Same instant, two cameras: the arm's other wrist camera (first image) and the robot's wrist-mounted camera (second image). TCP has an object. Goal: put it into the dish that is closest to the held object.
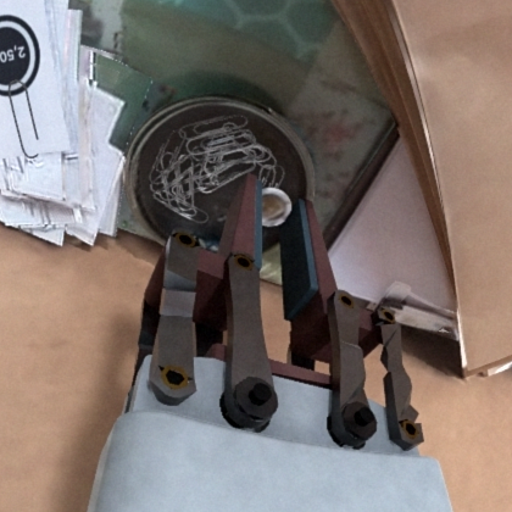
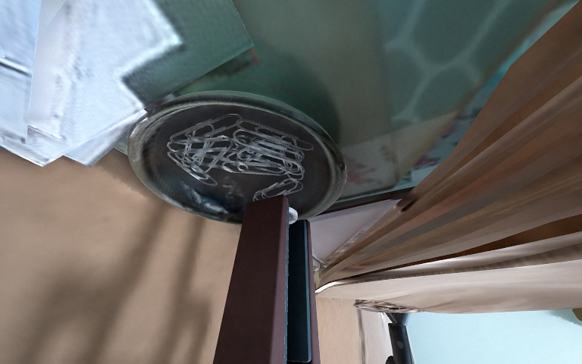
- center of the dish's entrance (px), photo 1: (217, 189)
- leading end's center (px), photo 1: (269, 206)
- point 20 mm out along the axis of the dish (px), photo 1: (213, 213)
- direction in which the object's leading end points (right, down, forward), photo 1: [-0.02, -0.56, 0.83]
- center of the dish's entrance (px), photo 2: (245, 187)
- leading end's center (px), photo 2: (279, 214)
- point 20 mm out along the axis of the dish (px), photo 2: (238, 229)
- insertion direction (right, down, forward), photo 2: [0.01, -0.82, 0.57]
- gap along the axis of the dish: 3 mm
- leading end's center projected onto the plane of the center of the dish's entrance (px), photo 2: (279, 208)
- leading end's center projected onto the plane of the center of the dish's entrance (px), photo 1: (269, 202)
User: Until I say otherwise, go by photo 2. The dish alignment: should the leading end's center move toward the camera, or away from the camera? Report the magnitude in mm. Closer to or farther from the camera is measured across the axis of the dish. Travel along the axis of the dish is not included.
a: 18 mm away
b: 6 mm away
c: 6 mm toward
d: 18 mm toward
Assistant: d
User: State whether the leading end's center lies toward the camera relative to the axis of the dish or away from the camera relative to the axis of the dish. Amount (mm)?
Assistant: 18 mm away
